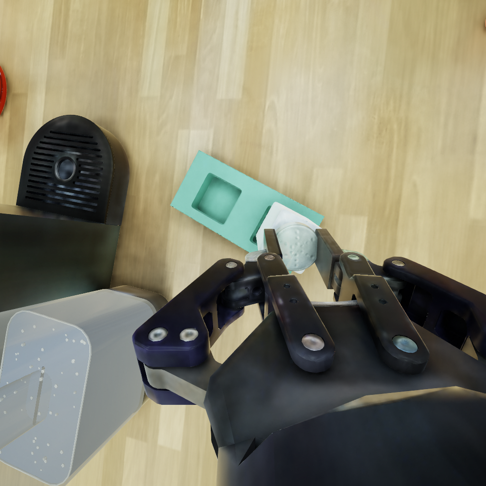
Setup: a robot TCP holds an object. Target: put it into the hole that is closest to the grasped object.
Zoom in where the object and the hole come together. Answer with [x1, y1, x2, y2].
[220, 150, 330, 260]
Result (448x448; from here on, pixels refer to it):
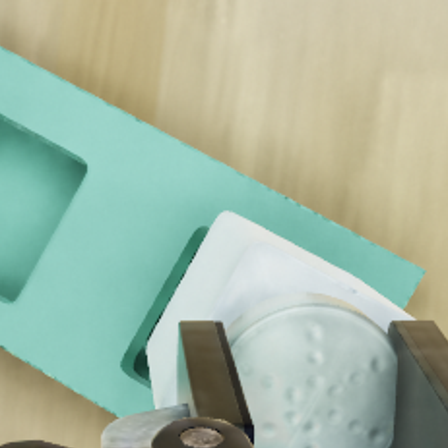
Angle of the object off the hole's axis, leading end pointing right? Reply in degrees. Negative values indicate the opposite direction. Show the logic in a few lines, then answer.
Leading end at (254, 318)
50 mm back along its center line: (294, 377)
If it were straight, that would be at (233, 299)
The difference has a component of 59.3 px right
At about 6.06 px/mm, that's 59.3 / 6.06 = 9.8 mm
Its tail end leans asin(9.8 / 50) = 11° that way, so its leading end points left
Answer: -11
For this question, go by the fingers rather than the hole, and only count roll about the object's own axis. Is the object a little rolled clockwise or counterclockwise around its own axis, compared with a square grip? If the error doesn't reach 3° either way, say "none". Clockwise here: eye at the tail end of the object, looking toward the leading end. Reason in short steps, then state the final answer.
Across its leading end, its midline runs from (214, 388) to (296, 245)
Square in the fingers, that would run from (252, 397) to (256, 235)
So it's rolled about 28° clockwise
Answer: Clockwise
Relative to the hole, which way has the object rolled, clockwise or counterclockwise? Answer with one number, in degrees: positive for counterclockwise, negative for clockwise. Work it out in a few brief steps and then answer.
Across its leading end, its midline runs from (214, 388) to (296, 245)
Matched to the hole, that would run from (213, 388) to (297, 245)
So it's rolled about 1° counterclockwise
Answer: 1
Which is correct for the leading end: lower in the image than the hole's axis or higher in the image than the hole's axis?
Higher
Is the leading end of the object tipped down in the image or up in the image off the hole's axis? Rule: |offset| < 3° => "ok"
Up
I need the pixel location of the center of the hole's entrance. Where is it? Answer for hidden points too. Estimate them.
(231, 337)
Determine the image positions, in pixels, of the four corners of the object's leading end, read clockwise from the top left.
(221, 205), (369, 284), (285, 425), (141, 351)
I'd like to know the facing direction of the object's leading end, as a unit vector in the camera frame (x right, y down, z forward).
[0.01, -0.25, 0.97]
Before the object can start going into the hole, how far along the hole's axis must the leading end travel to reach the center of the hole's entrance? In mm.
Hard to tell when looking along the axis: probably 4 to 29 mm. A side view would settle it.
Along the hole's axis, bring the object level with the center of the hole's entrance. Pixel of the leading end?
(257, 321)
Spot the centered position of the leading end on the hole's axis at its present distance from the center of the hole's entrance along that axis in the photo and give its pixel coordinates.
(227, 335)
